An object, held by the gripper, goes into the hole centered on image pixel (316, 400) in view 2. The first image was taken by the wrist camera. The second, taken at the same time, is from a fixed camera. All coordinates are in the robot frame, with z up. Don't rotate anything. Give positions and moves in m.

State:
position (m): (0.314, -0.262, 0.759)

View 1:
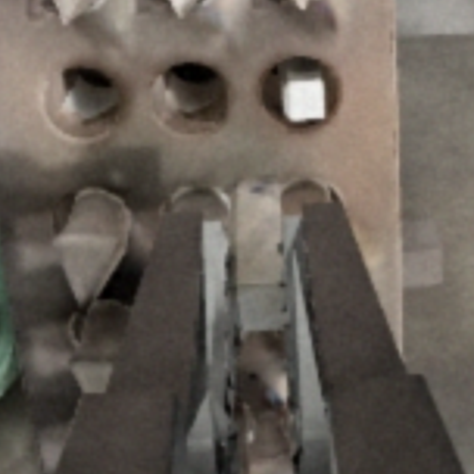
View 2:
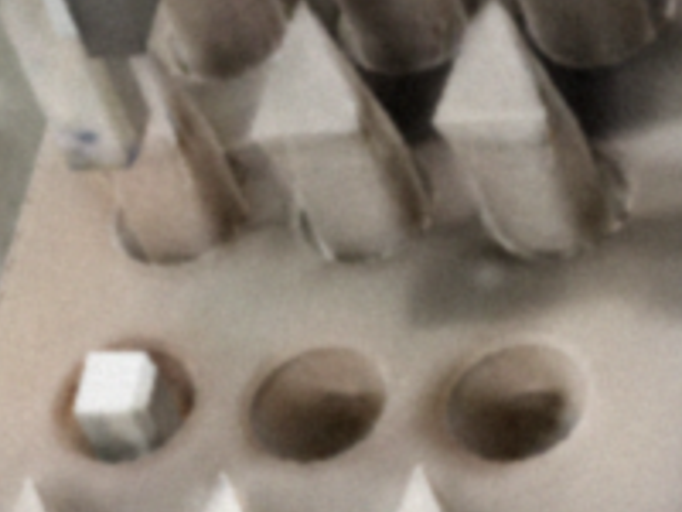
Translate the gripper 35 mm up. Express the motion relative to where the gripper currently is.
(0.000, 0.000, 0.035)
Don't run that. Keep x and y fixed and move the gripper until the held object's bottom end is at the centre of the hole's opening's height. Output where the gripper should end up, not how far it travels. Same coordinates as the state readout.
(0.314, -0.262, 0.730)
